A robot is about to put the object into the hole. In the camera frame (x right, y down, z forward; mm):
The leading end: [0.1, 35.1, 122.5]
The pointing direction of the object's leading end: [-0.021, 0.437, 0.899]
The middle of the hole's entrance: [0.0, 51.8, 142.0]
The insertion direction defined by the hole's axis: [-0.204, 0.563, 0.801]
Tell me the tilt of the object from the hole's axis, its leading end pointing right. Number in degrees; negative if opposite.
10

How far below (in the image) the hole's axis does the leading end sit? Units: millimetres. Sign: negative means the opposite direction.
-2.5

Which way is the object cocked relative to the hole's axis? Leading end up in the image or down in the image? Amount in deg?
Up, 9 degrees

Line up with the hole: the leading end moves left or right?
Right
